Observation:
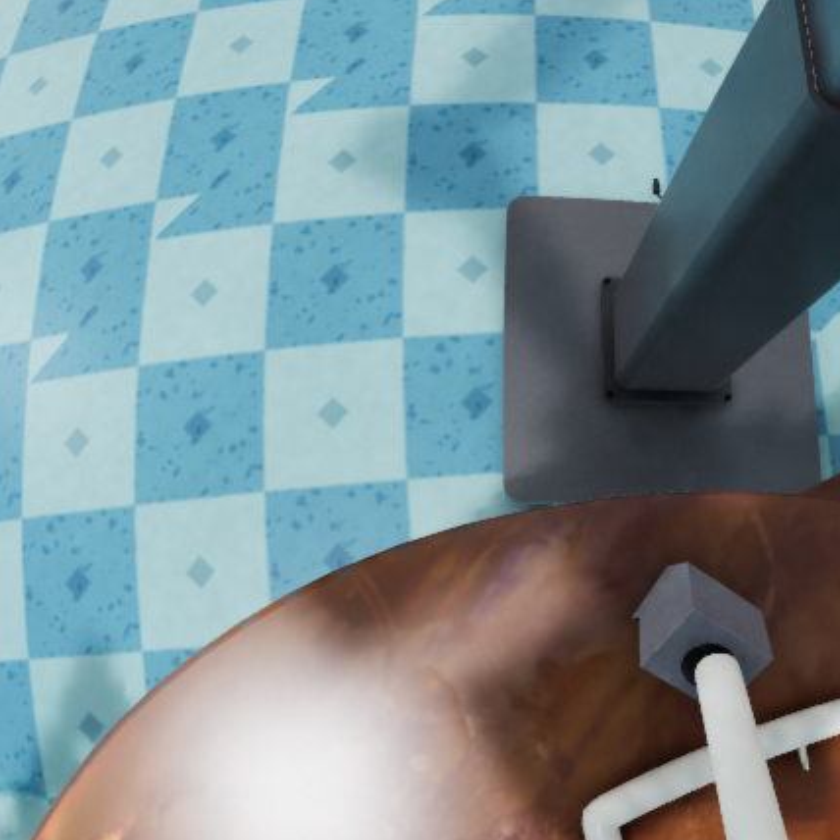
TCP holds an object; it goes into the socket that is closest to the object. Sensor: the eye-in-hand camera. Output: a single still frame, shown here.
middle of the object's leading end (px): (717, 671)
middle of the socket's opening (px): (708, 666)
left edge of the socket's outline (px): (681, 669)
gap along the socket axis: 4 mm
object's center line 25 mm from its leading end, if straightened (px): (724, 718)
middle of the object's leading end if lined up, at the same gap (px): (709, 673)
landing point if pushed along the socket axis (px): (716, 664)

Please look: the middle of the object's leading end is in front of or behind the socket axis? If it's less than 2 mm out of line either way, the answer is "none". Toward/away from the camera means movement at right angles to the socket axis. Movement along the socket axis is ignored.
none

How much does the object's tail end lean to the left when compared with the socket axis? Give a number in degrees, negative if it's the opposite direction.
-3

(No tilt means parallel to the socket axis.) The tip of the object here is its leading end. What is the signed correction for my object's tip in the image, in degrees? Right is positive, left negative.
3°
